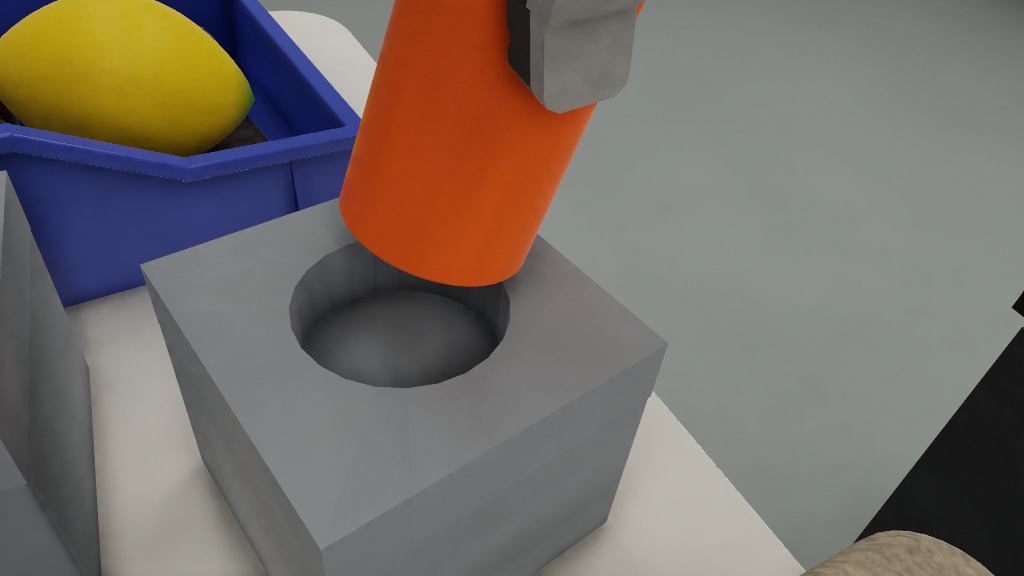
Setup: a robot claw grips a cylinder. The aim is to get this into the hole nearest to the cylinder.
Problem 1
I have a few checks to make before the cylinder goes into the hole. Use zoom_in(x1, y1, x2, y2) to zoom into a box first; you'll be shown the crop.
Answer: zoom_in(220, 0, 710, 490)
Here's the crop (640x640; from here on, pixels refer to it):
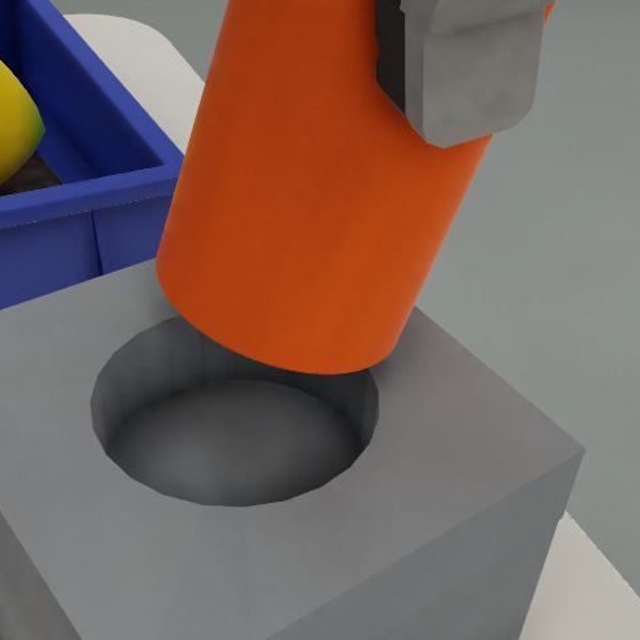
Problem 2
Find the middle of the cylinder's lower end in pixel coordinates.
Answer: [279, 295]
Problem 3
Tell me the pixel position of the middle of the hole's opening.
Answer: [237, 396]
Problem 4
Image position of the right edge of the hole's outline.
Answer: [379, 398]
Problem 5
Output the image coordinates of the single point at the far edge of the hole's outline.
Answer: [241, 307]
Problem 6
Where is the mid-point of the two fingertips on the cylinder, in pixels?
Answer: [367, 33]
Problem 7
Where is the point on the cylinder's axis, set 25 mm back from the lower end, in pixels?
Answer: [321, 182]
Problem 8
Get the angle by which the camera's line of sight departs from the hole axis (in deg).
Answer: 46
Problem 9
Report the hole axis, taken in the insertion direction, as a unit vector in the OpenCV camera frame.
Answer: [-0.09, 0.74, 0.67]
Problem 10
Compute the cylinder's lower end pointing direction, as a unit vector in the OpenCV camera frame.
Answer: [-0.36, 0.76, 0.54]
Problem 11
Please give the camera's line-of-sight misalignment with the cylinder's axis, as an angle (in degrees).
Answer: 60
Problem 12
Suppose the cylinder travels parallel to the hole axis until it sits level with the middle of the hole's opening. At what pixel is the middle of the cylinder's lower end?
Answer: [278, 334]
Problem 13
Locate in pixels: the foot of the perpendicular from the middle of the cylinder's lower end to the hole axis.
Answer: [237, 357]
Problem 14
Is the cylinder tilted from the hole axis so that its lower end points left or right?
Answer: Left
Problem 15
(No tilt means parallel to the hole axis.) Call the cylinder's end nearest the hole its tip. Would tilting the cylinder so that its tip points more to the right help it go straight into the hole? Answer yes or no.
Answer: yes
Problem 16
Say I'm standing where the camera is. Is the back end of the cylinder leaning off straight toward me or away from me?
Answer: Away
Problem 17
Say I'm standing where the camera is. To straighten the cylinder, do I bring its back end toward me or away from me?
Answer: Toward
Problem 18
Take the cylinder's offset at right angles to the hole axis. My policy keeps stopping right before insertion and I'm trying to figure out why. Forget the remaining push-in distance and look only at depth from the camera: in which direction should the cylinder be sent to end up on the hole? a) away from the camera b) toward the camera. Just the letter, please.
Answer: b
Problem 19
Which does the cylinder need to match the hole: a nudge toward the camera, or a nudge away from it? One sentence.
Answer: It needs a nudge toward the camera.
